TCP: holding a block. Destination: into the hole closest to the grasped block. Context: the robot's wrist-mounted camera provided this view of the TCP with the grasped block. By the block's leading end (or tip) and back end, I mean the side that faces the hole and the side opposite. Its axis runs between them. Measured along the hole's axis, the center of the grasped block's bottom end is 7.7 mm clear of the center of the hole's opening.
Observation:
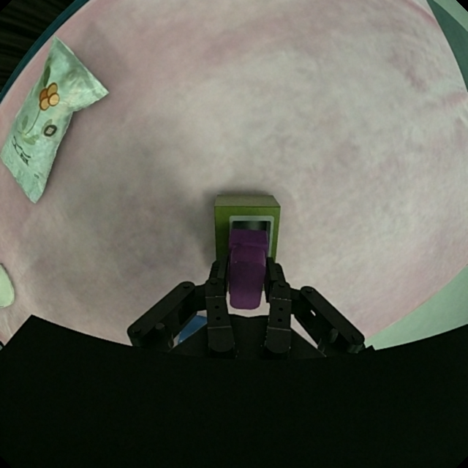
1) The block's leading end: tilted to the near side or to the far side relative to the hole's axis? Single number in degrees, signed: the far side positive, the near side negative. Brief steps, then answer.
Leading end at (246, 258)
30 mm back along its center line: (246, 281)
If it were straight, that would be at (248, 277)
The difference has a component of 4.7 px to the far side
At about 0.99 px/mm, that's 4.7 / 0.99 = 4.7 mm
Its back end leans asin(4.7 / 30) = 9° that way, so its leading end points to the near side
So: -9

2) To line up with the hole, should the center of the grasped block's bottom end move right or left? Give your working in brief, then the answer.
Leading end at (246, 258), hole at (250, 253)
Gap along the axis ≈ 7.7 mm
Pushed straight in, it lands at (246, 254)
Its miss has a component of 4.3 px left
Scale that way ≈ 1.05 px/mm
Offset = 4.3 / 1.05 = 4.1 mm
So: Right

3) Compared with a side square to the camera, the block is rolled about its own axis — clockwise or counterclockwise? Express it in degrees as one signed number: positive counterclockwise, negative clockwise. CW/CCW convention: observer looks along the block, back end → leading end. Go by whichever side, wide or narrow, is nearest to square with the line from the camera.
-3

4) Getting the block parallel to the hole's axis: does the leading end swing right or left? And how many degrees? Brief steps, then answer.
Leading end at (246, 258)
30 mm back along its center line: (246, 281)
If it were straight, that would be at (248, 277)
The difference has a component of 3.2 px left
At about 1.24 px/mm, that's 3.2 / 1.24 = 2.6 mm
Its back end leans asin(2.6 / 30) = 5° that way, so its leading end points right
So: 5° left

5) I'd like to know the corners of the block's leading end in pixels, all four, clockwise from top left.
(230, 228), (267, 230), (260, 282), (229, 280)

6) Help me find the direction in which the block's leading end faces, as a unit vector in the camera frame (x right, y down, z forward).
[0.05, -0.56, 0.82]

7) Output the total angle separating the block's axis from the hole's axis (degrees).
10
